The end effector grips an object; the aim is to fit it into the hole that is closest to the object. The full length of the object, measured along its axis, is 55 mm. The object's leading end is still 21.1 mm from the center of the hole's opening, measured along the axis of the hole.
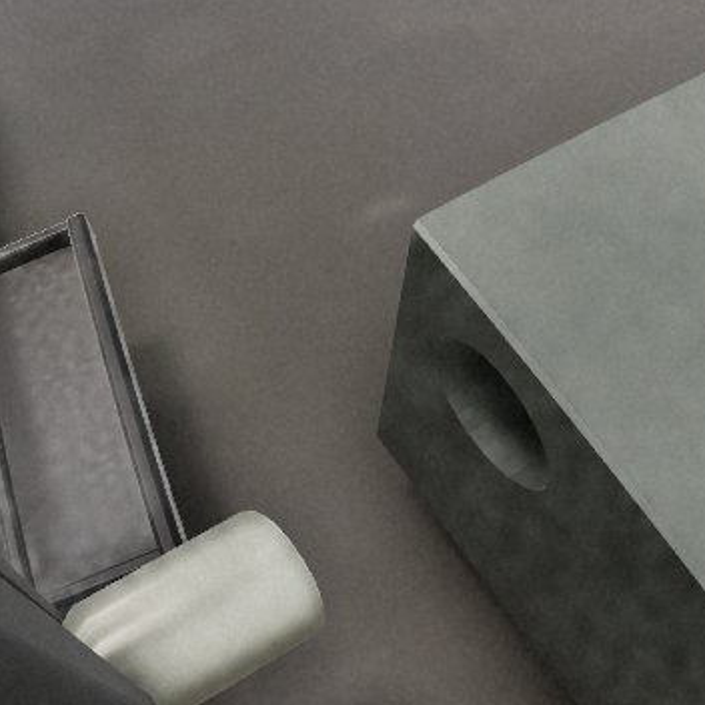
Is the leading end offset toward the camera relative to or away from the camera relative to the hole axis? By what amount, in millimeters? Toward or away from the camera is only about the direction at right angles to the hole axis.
toward, 0.1 mm
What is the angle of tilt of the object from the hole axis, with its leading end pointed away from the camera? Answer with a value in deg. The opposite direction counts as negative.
8
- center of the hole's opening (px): (489, 414)
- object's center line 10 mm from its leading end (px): (183, 629)
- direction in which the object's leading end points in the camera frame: [0.78, -0.47, 0.41]
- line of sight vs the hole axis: 68°
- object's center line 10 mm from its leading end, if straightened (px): (183, 633)
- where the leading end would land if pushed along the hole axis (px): (500, 429)
